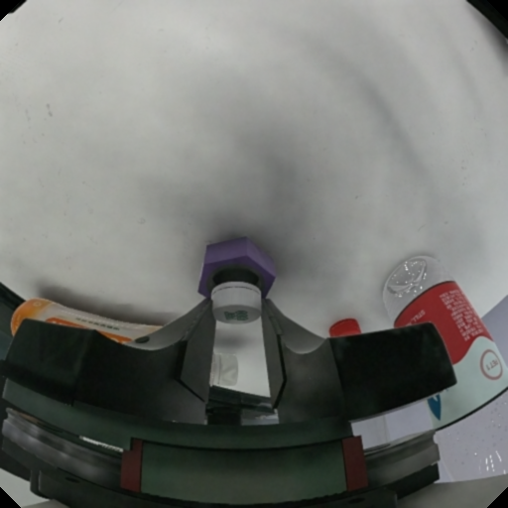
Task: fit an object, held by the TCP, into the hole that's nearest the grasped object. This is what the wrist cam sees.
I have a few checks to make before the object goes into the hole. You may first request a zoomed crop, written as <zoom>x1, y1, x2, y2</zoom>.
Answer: <zoom>170, 230, 280, 340</zoom>
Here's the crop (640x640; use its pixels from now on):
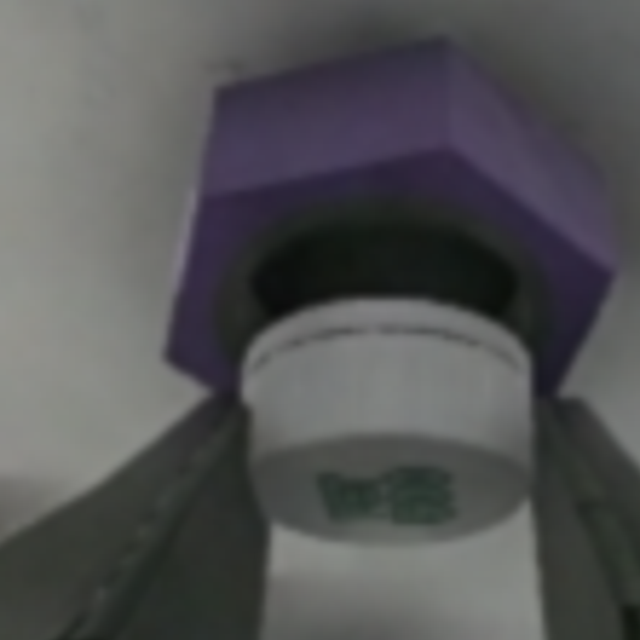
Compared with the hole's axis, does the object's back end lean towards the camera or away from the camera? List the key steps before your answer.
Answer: If it were straight, the object would be seen about 49° from end-on
It's seen about 61° from end-on
Its back end leans 61 - 49 = 12° away from the camera, so its leading end points towards the camera
Answer: Away
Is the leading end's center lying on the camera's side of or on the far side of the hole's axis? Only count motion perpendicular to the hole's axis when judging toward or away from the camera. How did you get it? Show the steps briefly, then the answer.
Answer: Leading end at (387, 372), hole at (384, 323)
Gap along the axis ≈ 4.1 mm
Pushed straight in, it lands at (387, 344)
Its miss has a component of 20.8 px away from the camera
Scale that way ≈ 6.32 px/mm
Offset = 20.8 / 6.32 = 3.3 mm
Answer: Far side
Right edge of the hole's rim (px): (529, 323)
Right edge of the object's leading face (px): (528, 372)
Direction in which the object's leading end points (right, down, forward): [-0.03, -0.79, 0.62]
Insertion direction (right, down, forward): [-0.05, -0.63, 0.78]
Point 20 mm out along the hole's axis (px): (384, 472)
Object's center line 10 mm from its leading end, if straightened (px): (387, 445)
